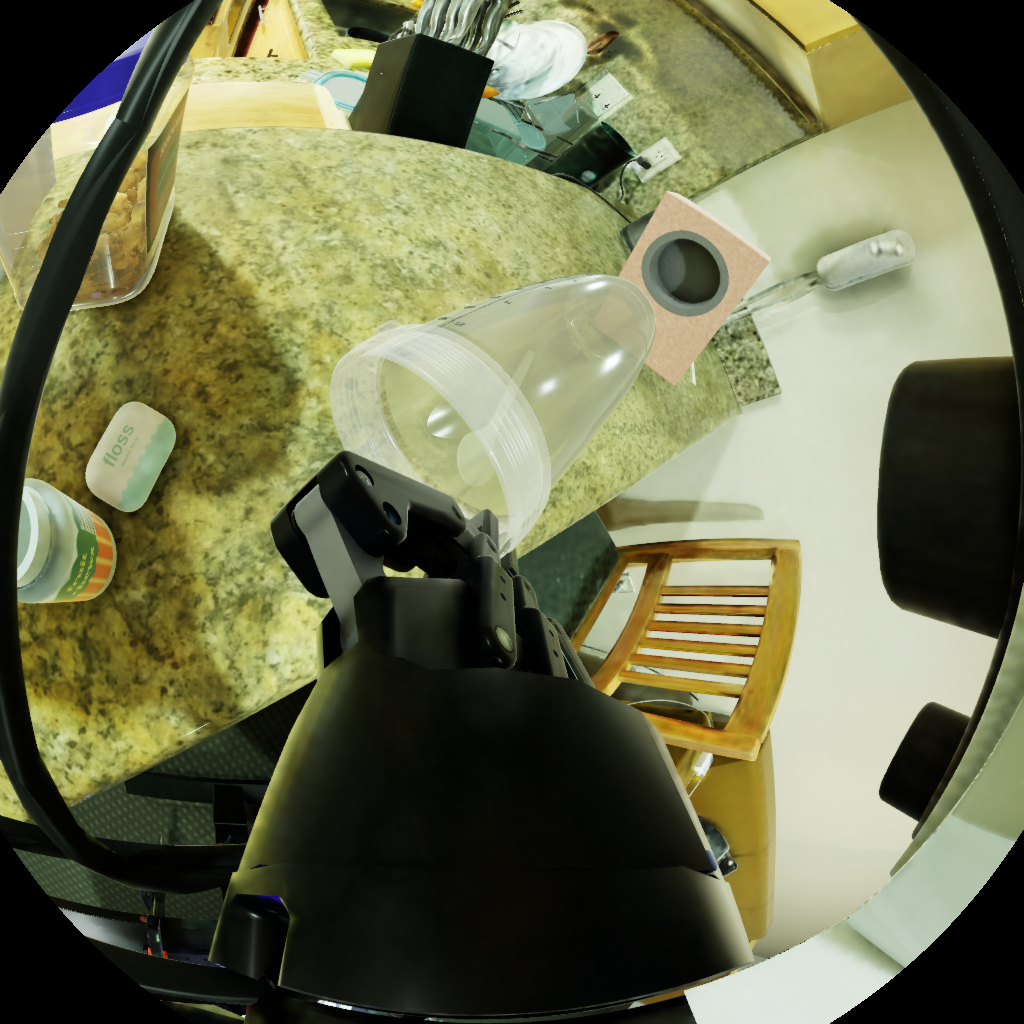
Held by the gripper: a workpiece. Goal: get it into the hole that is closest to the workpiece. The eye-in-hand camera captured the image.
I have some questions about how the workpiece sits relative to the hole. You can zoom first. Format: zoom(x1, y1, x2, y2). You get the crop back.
zoom(460, 110, 930, 580)
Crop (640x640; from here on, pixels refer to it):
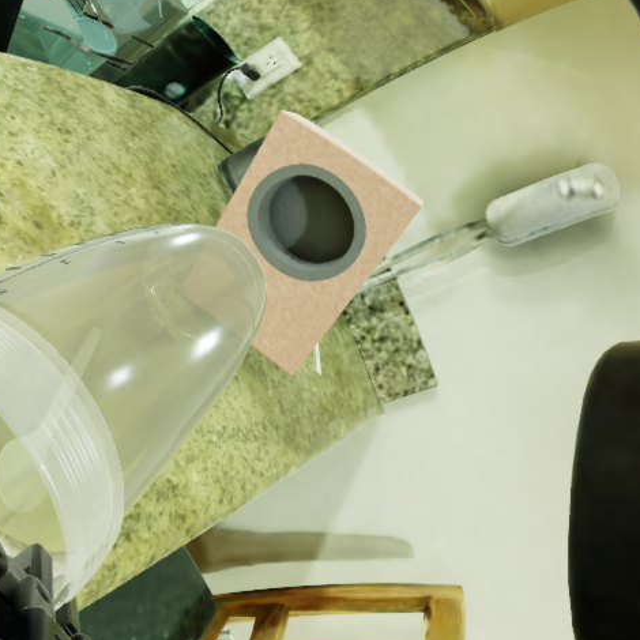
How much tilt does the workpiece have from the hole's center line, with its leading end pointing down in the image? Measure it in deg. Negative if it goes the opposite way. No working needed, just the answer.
-2.1
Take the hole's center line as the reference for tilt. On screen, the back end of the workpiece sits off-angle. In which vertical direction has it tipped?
Down
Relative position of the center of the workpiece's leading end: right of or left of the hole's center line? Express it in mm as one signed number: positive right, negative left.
-6.0
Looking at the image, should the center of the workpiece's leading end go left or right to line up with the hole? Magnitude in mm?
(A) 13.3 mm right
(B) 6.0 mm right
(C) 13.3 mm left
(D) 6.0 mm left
B
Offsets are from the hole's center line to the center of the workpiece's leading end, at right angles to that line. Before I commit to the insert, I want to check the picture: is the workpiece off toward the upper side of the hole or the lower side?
It's off toward the lower side in the picture.
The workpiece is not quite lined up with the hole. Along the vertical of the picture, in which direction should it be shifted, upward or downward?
Upward
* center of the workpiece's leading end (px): [207, 284]
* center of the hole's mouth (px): [305, 223]
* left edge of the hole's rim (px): [257, 211]
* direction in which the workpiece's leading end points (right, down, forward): [0.58, -0.61, 0.54]
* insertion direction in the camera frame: [0.56, -0.60, 0.58]
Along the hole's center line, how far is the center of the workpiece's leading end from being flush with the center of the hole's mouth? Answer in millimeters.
Hard to tell at this size: probably 154 to 203 mm. A closer look would settle it.
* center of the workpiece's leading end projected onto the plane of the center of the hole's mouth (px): [296, 230]
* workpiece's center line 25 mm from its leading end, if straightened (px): [188, 297]
